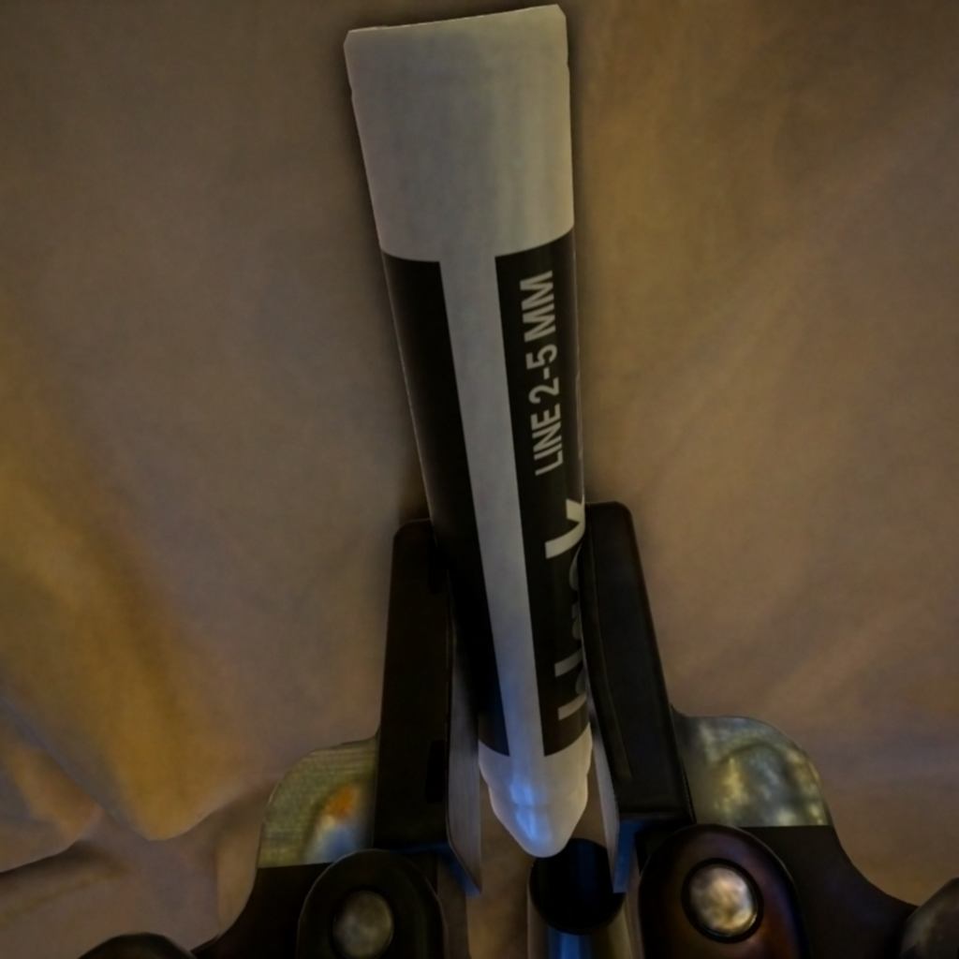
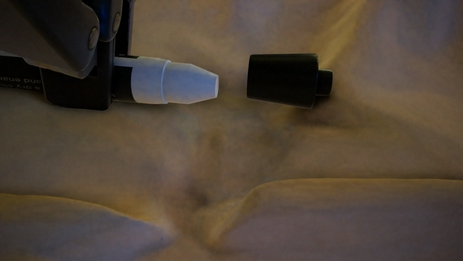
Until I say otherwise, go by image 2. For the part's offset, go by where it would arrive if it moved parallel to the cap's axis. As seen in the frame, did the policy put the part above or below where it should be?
Below
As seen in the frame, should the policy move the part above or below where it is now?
Above
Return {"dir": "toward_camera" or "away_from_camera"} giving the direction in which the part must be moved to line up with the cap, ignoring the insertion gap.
{"dir": "away_from_camera"}
